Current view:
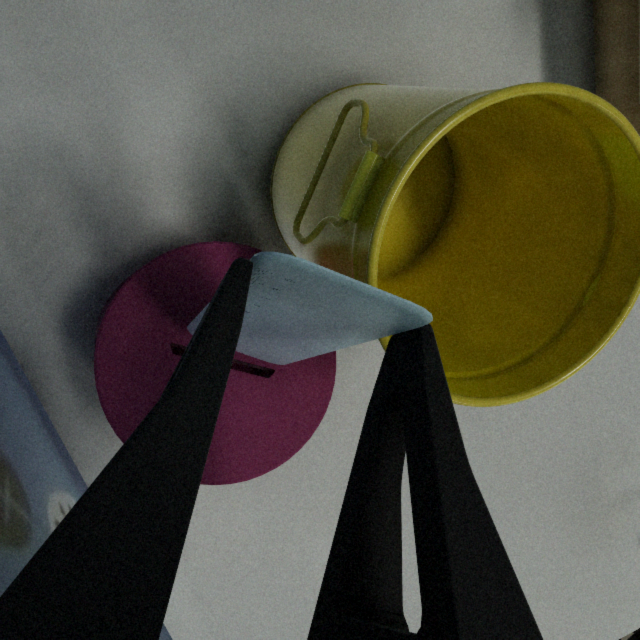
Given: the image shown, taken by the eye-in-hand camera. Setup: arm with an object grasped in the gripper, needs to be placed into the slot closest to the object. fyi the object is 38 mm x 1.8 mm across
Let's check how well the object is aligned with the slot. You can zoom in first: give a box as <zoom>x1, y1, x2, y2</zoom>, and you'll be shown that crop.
<zoom>110, 180, 440, 510</zoom>
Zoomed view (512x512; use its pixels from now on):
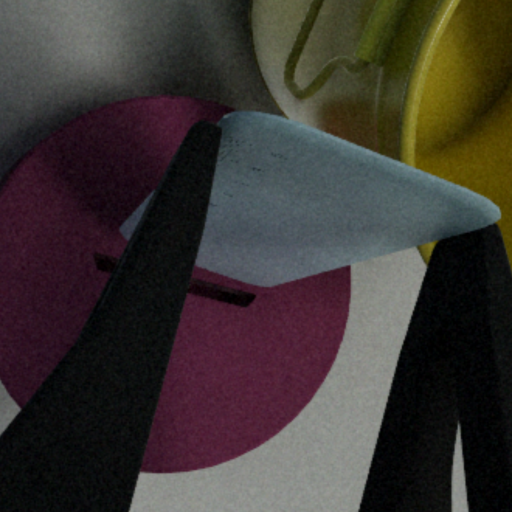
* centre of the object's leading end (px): (193, 262)
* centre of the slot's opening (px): (175, 281)
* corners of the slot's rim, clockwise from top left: (94, 251), (255, 294), (251, 309), (90, 267)
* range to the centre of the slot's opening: 23.8 cm
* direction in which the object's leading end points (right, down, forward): [-0.32, 0.14, 0.94]
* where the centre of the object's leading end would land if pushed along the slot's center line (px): (187, 262)
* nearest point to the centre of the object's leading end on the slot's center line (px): (180, 281)
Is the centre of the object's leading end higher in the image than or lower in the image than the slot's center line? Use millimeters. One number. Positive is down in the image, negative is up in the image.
-4
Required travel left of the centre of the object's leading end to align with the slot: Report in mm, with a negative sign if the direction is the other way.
3
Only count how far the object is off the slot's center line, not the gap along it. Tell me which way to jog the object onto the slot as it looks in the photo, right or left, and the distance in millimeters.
Left, 3 millimeters
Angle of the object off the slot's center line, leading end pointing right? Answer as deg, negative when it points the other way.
0.7
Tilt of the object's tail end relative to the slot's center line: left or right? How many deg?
left, 0.7°
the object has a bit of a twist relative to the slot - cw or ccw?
cw
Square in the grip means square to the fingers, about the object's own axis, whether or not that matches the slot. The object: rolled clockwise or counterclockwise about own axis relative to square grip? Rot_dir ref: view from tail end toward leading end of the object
clockwise
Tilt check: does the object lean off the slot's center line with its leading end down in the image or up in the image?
down
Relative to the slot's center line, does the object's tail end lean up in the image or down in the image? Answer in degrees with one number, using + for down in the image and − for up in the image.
-3.8
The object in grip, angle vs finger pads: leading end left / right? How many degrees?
left, 0.5°
